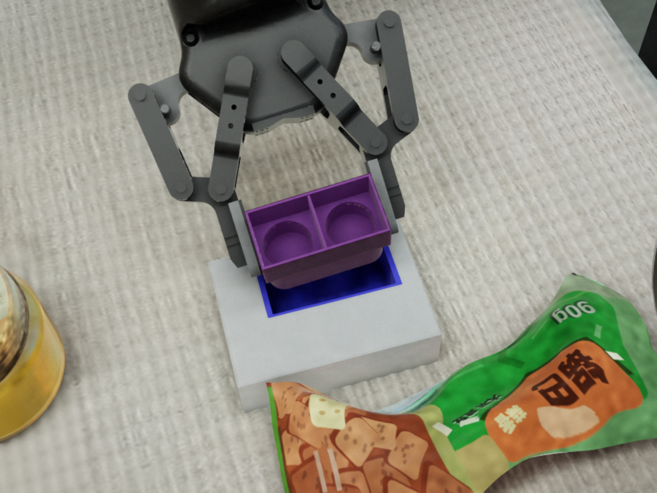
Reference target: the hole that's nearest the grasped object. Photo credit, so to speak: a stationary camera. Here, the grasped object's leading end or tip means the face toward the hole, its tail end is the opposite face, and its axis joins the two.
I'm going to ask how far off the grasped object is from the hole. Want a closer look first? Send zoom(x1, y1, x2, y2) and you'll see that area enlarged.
zoom(210, 130, 470, 390)
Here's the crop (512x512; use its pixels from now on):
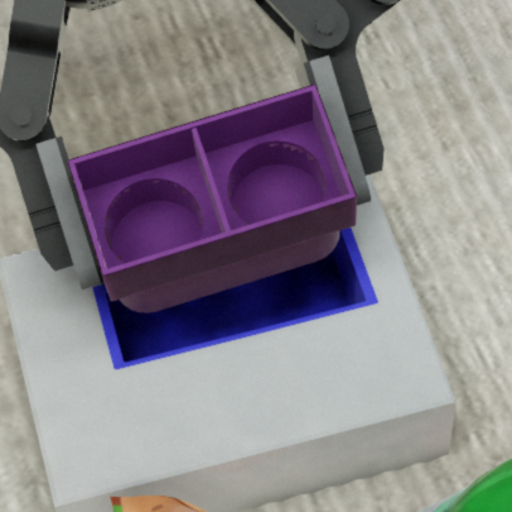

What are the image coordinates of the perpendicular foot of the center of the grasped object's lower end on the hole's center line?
(228, 258)

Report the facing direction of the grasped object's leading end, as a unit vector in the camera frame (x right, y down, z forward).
[0.05, 0.36, 0.93]

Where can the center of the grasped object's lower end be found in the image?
(220, 237)

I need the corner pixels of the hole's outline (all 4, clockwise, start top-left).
(95, 257), (329, 199), (366, 301), (124, 362)

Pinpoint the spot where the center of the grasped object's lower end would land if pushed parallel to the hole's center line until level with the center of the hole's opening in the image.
(222, 258)

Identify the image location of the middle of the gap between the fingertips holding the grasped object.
(222, 238)

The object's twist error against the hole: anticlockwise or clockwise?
The twist error is anticlockwise.

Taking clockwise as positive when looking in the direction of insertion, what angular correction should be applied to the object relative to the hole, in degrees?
1.7°

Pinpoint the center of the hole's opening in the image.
(229, 279)

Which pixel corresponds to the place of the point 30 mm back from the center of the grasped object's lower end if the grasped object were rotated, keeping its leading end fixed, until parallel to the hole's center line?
(215, 171)

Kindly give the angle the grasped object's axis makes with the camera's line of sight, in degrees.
21.3 degrees

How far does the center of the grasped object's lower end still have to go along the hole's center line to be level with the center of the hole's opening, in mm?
10 mm

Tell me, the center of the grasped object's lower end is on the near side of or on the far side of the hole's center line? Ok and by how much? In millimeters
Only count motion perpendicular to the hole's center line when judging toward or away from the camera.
Far side, 6 mm

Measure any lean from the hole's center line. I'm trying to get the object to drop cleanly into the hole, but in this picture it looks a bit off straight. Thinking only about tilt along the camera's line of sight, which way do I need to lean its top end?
Away from the camera
